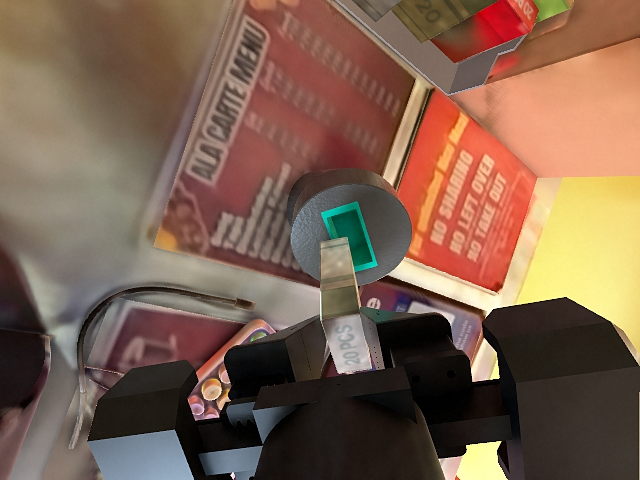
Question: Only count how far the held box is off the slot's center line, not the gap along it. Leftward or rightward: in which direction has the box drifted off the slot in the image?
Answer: Leftward

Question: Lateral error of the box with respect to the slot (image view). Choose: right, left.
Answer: Left

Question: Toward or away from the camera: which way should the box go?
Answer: Toward the camera

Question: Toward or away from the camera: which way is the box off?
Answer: Away from the camera

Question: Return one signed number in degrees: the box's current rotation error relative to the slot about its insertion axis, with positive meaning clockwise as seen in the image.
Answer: 6.6

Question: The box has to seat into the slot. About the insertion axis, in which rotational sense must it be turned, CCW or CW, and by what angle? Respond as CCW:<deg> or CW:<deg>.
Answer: CCW:6.6

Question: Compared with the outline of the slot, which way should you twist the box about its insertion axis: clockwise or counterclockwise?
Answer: Twist it counterclockwise.
